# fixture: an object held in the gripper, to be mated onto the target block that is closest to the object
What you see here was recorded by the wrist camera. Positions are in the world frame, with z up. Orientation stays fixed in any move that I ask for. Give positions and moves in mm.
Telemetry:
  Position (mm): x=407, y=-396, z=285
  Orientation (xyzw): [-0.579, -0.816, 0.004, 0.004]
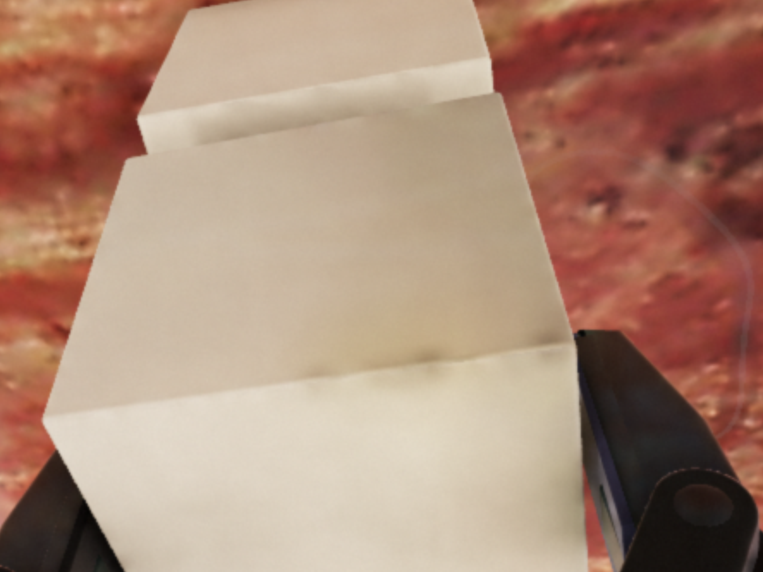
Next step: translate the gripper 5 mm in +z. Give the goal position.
x=407, y=-396, z=290
